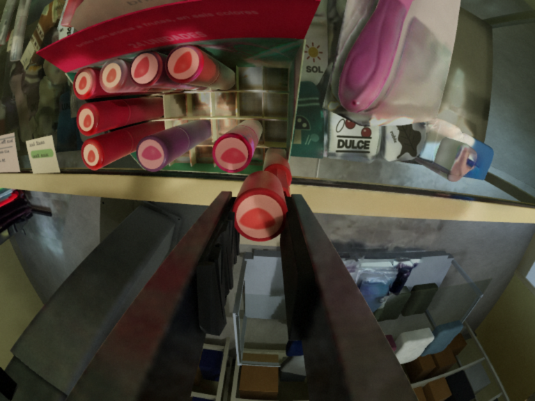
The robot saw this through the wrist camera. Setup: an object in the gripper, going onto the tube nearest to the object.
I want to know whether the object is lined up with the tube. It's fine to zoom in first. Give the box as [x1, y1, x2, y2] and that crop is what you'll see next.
[210, 130, 350, 270]
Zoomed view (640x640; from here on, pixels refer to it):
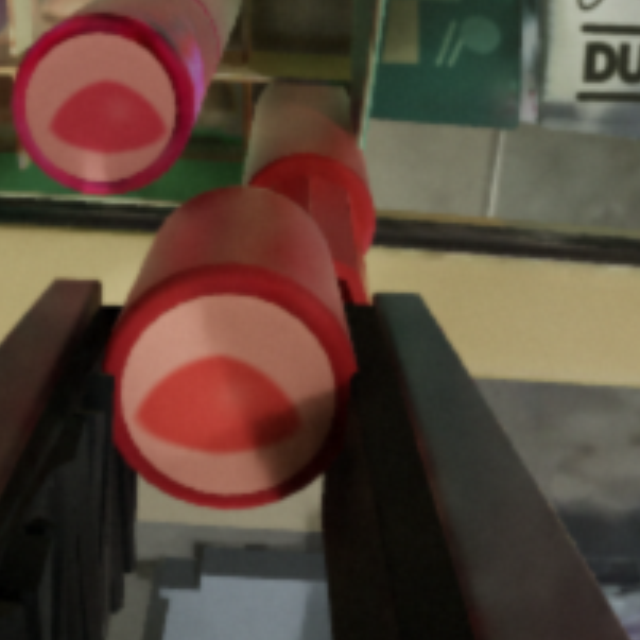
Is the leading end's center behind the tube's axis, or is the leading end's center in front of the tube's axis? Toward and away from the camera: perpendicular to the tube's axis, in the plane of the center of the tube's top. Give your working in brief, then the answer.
Leading end at [239, 276], tube at [307, 312]
Gap along the axis ≈ 6.5 mm
Pushed straight on, it lands at [243, 252]
Its miss has a component of 56.9 px toward the viewer
Scale that way ≈ 9.54 px/mm
Offset = 56.9 / 9.54 = 6.0 mm
So: In front
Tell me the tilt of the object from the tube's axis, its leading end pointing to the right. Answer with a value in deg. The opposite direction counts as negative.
-1
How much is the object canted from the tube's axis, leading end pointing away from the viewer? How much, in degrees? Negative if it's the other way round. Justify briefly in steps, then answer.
Leading end at [239, 276]
30 mm back along its center line: [228, 397]
If it were straight, that would be at [216, 446]
The difference has a component of 48.3 px toward the viewer
At about 13.41 px/mm, that's 48.3 / 13.41 = 3.6 mm
Its rear end leans asin(3.6 / 30) = 7° that way, so its leading end points away from the viewer
So: 7
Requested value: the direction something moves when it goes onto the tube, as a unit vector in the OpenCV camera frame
[0.03, -0.41, 0.91]
